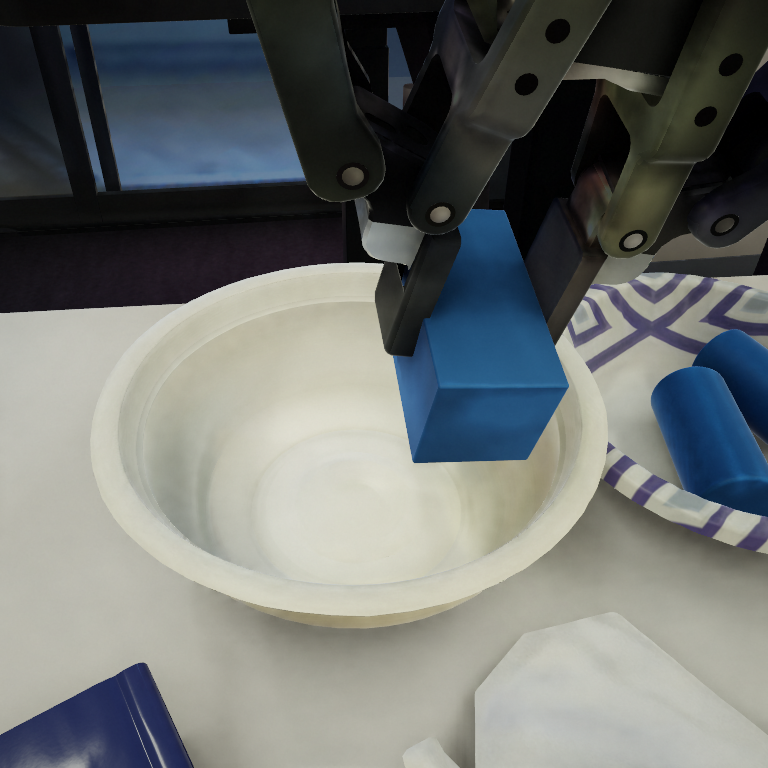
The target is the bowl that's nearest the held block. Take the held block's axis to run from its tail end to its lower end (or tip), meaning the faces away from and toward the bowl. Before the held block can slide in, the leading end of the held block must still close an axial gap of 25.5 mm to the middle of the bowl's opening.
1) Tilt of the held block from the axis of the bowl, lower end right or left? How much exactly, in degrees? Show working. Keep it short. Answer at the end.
Lower end at [447, 367]
20 mm back along its center line: [466, 316]
If it were straight, that would be at [454, 305]
The difference has a component of 11.5 px right
At about 4.03 px/mm, that's 11.5 / 4.03 = 2.9 mm
Its tail end leans asin(2.9 / 20) = 8° that way, so its lower end points left
Final answer: left, 8 degrees
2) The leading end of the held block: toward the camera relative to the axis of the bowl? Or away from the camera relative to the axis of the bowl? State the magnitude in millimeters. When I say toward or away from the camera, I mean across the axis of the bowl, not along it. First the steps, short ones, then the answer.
Lower end at [447, 367], bowl at [352, 392]
Gap along the axis ≈ 25.5 mm
Pushed straight in, it lands at [441, 436]
Its miss has a component of 40.0 px toward the camera
Scale that way ≈ 2.25 px/mm
Offset = 40.0 / 2.25 = 17.8 mm
Final answer: toward, 17.8 mm
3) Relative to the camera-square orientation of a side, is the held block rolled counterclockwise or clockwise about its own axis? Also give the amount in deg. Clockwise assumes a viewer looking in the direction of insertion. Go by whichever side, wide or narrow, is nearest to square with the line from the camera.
counterclockwise, 25 degrees
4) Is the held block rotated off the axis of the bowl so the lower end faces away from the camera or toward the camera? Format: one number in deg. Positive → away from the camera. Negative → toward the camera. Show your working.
Lower end at [447, 367]
20 mm back along its center line: [466, 316]
If it were straight, that would be at [454, 305]
The difference has a component of 8.2 px toward the camera
At about 2.29 px/mm, that's 8.2 / 2.29 = 3.6 mm
Its tail end leans asin(3.6 / 20) = 10° that way, so its lower end points away from the camera
Final answer: 10
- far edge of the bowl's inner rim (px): [366, 273]
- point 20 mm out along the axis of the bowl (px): [352, 340]
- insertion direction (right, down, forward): [-0.02, 0.76, 0.65]
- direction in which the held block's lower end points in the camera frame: [-0.16, 0.62, 0.77]
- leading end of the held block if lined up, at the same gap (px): [351, 325]
